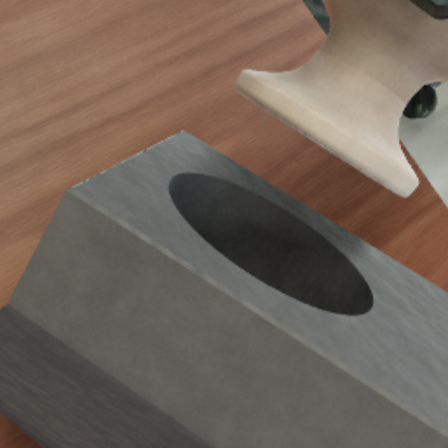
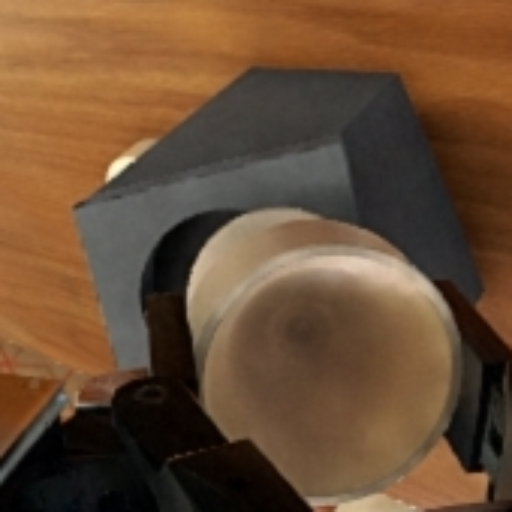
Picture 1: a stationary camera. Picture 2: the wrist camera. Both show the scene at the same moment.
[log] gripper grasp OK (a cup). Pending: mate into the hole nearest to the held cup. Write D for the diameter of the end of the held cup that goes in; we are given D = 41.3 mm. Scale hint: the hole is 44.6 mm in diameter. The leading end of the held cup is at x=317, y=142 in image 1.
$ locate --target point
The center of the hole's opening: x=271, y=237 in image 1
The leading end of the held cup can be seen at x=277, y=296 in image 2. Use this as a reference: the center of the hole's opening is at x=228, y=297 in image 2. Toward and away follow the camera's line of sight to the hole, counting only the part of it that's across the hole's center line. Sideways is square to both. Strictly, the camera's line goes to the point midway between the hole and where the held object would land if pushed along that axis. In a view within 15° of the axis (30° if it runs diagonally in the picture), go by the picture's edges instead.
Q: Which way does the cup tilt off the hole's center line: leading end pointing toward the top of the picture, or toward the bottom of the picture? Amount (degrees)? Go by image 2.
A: Down, 1°

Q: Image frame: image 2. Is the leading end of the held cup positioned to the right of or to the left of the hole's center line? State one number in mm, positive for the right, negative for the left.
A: 12.4

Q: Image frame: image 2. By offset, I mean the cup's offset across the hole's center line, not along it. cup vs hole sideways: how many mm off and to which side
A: 12.4 mm, right

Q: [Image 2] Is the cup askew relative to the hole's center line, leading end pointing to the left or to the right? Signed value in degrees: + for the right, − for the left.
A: -10

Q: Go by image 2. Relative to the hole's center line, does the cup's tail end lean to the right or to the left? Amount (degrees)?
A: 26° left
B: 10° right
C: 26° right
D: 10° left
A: B

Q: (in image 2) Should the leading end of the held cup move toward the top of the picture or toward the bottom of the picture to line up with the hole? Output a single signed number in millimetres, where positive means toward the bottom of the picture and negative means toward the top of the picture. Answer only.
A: 5.7

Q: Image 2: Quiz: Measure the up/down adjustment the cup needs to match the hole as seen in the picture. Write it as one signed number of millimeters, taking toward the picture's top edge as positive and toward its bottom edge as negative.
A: -5.7 mm
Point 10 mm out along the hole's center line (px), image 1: x=298, y=195
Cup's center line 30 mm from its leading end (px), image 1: x=404, y=15
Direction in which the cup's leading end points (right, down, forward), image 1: [-0.54, 0.83, 0.14]
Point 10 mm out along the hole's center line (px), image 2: x=225, y=308
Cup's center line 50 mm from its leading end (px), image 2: x=321, y=366
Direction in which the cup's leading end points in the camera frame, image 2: [0.01, -0.21, 0.98]
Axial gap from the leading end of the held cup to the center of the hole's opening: 17.9 mm
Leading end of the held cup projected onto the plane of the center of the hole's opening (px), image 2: x=279, y=277
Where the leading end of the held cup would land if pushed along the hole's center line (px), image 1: x=271, y=214
